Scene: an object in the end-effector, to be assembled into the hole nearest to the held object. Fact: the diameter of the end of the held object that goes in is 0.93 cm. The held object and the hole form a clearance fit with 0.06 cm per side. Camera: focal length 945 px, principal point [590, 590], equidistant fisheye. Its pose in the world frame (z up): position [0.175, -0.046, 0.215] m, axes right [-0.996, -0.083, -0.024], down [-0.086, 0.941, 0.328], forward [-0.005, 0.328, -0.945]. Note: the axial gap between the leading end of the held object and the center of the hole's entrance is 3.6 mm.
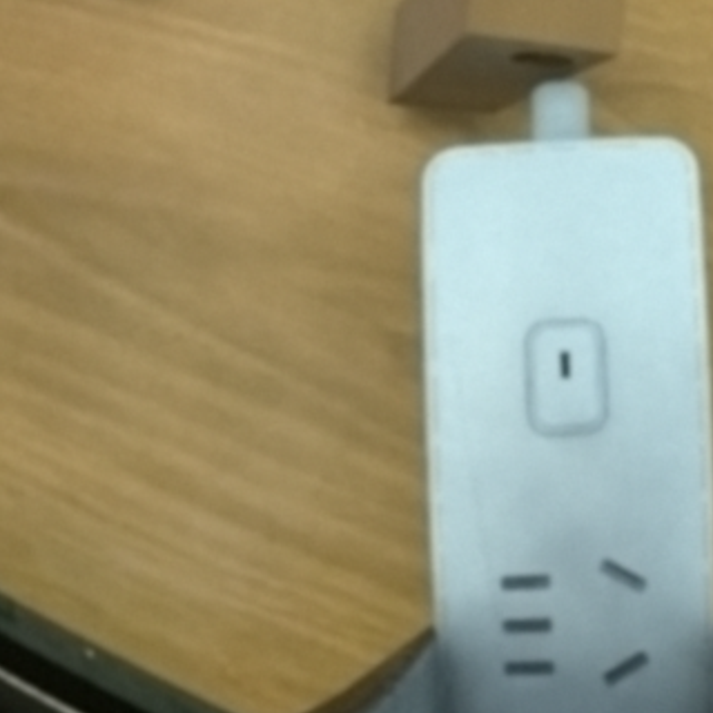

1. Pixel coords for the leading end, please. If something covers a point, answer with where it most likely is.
[559, 91]
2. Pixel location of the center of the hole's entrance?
[541, 59]
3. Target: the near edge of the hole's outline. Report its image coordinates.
[541, 52]
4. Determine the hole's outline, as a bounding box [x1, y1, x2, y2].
[509, 51, 574, 66]
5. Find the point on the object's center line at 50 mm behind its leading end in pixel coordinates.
[569, 375]
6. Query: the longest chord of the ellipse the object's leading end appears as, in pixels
56 px
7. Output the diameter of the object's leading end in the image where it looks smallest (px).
23 px
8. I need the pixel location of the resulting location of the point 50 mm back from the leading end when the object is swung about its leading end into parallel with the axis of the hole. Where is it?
[536, 375]
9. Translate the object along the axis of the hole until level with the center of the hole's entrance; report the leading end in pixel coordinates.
[561, 71]
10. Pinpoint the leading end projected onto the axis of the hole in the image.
[539, 80]
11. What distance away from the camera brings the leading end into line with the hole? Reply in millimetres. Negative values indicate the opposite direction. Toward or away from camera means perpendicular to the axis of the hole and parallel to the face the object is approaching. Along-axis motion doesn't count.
-9
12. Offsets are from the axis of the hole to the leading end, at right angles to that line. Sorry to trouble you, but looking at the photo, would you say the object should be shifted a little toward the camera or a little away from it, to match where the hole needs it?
toward
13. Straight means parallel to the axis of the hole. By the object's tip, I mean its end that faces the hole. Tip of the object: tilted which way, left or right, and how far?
6° to the left
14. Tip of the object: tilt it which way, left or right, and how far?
6° to the right
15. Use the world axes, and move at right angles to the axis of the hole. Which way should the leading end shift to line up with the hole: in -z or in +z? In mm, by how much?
+z, 9 mm
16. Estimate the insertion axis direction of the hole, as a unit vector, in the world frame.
[0.00, -1.00, 0.00]
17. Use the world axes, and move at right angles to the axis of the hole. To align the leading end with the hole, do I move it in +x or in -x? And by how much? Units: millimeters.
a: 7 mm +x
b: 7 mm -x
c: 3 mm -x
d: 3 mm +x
d
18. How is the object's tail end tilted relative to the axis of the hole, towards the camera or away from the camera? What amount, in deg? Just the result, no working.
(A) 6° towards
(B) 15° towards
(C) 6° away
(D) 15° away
B
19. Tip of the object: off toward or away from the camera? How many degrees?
Away, 15°
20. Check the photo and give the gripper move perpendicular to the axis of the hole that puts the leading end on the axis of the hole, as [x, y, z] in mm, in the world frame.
[2.6, 0.0, 9.1]
